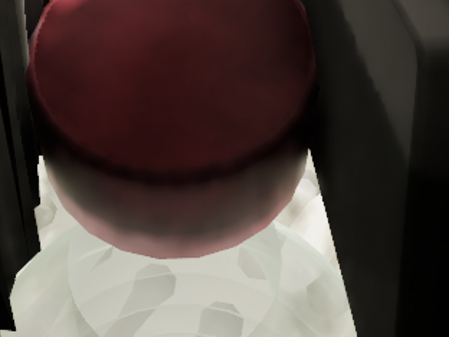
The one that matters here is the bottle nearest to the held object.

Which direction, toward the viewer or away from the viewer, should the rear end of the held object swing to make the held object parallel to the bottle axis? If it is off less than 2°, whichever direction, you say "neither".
Away
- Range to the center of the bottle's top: 9.0 cm
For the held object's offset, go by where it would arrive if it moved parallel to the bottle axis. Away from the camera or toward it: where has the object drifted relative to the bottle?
Away from it
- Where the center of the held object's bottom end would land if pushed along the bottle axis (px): (178, 218)
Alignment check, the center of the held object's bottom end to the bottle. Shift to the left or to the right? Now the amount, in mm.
Left, 0.6 mm
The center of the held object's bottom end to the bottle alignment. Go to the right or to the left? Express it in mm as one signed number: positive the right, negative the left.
-0.6
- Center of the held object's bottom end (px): (176, 134)
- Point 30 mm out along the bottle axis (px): (167, 48)
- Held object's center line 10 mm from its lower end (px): (173, 71)
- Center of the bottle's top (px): (174, 252)
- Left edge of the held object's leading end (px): (44, 140)
